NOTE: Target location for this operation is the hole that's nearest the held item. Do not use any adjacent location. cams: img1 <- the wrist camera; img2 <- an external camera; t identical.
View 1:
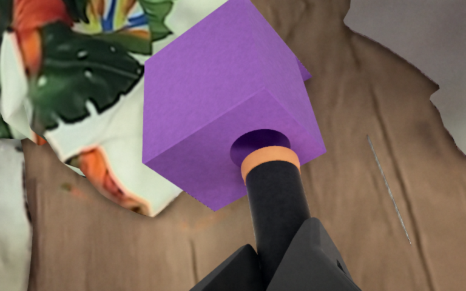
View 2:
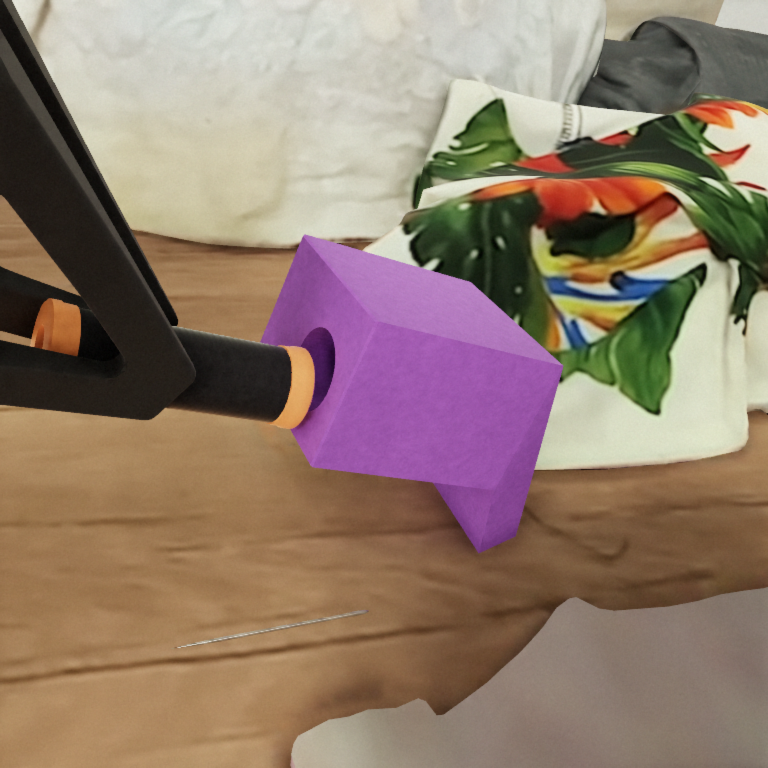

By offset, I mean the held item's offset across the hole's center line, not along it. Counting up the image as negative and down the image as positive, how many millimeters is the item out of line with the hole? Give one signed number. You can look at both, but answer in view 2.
+5 mm
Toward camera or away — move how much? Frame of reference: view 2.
3 mm toward the camera.
